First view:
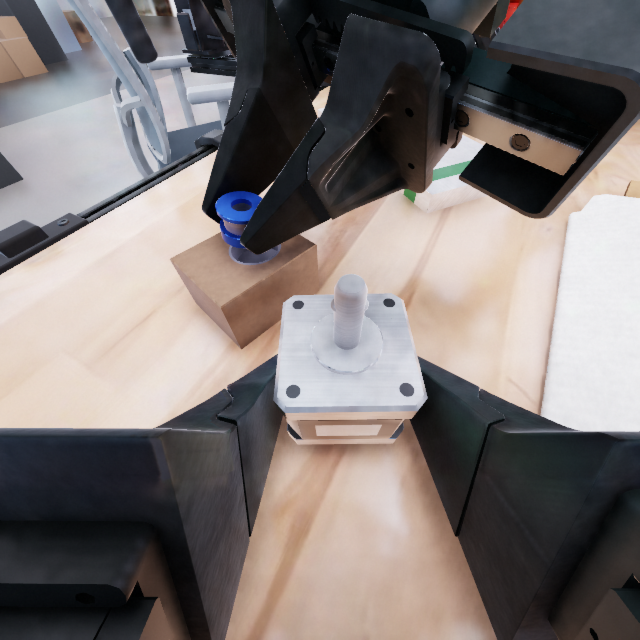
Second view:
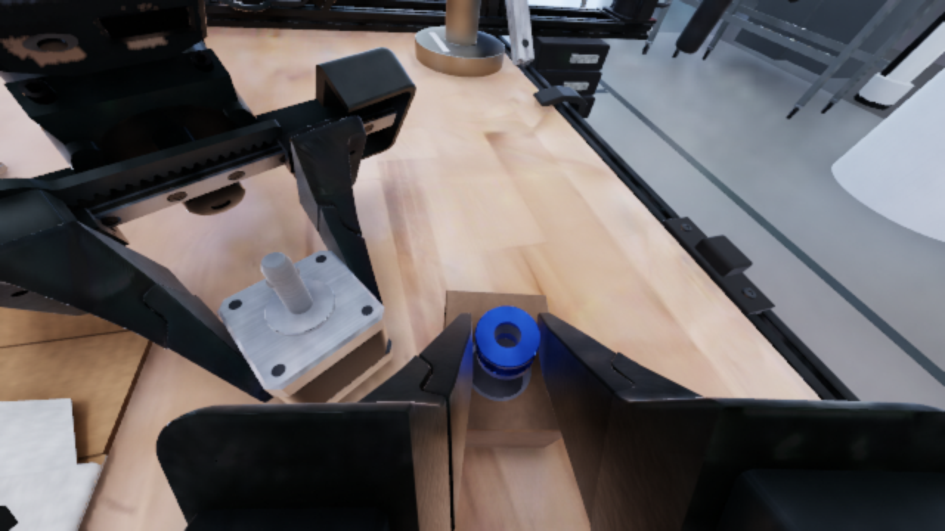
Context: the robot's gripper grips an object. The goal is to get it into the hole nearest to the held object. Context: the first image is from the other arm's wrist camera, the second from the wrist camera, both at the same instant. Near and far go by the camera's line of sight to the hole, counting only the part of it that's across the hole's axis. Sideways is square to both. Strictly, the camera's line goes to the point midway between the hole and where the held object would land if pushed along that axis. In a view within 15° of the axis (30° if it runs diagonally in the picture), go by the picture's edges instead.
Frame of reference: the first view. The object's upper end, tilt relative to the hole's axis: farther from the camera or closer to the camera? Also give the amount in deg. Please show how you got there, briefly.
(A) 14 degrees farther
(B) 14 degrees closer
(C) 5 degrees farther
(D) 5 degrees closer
If it were straight, the object would be seen about 57° from end-on
It's seen about 52° from end-on
Its upper end leans 57 - 52 = 5° closer to the camera, so its leading end points farther from the camera
Answer: D

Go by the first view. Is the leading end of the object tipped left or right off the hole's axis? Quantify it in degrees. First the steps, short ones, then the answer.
Leading end at (245, 233)
10 mm back along its center line: (242, 213)
If it were straight, that would be at (239, 212)
The difference has a component of 3.1 px right
At about 2.46 px/mm, that's 3.1 / 2.46 = 1.3 mm
Its upper end leans asin(1.3 / 10) = 7° that way, so its leading end points left
Answer: 7 degrees left
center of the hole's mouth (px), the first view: (255, 247)
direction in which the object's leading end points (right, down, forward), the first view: [-0.12, 0.56, 0.82]
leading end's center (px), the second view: (505, 350)
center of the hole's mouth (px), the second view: (497, 365)
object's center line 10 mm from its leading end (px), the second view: (506, 339)
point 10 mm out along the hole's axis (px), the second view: (502, 354)
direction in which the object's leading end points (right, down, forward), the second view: [0.03, 0.57, 0.82]
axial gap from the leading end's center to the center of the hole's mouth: 8.2 mm
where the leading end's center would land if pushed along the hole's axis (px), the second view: (500, 359)
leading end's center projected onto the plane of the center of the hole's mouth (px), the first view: (249, 248)
